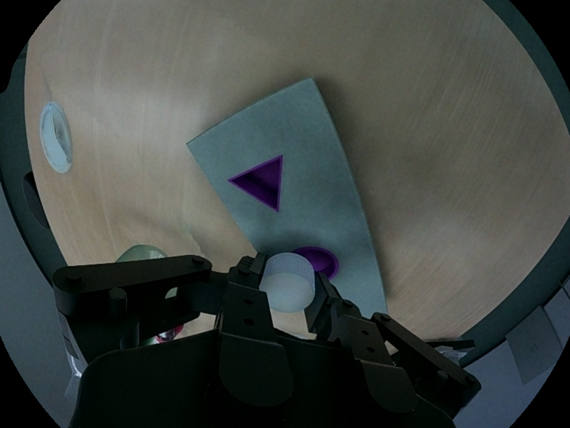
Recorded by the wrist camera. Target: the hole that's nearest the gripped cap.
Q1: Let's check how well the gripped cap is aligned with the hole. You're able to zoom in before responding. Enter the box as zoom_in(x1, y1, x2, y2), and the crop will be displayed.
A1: zoom_in(210, 180, 390, 360)
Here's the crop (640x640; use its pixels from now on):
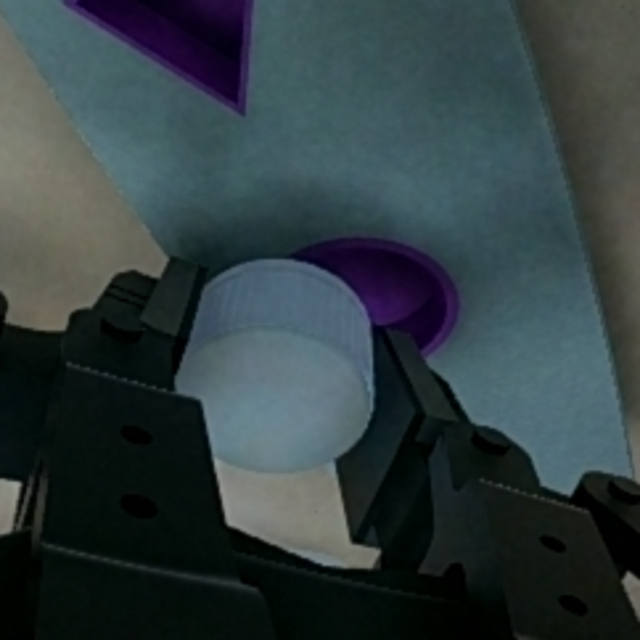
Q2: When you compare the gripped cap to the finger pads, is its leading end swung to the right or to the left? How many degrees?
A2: 0 deg
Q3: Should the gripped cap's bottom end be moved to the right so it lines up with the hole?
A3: Yes
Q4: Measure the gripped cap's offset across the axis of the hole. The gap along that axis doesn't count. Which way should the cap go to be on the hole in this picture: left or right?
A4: right
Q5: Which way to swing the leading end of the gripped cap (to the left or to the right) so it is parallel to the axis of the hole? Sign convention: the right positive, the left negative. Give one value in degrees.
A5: +1
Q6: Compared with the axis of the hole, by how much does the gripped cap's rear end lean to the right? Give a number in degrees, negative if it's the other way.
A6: +1
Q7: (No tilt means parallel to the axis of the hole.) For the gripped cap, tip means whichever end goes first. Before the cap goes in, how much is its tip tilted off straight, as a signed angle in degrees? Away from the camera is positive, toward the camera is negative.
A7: +14°
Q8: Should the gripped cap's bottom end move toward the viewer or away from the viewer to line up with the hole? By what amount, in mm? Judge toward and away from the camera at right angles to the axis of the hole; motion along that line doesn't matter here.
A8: 4.4 mm away
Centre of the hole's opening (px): (357, 313)
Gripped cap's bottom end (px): (278, 338)
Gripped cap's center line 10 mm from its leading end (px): (274, 374)
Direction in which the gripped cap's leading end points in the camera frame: [0.08, -0.32, 0.94]
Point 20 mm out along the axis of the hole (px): (356, 402)
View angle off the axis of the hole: 47 deg
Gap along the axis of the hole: 10.5 mm
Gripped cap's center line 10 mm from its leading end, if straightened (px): (273, 385)
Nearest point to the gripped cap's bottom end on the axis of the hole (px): (356, 358)
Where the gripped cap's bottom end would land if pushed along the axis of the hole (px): (283, 293)
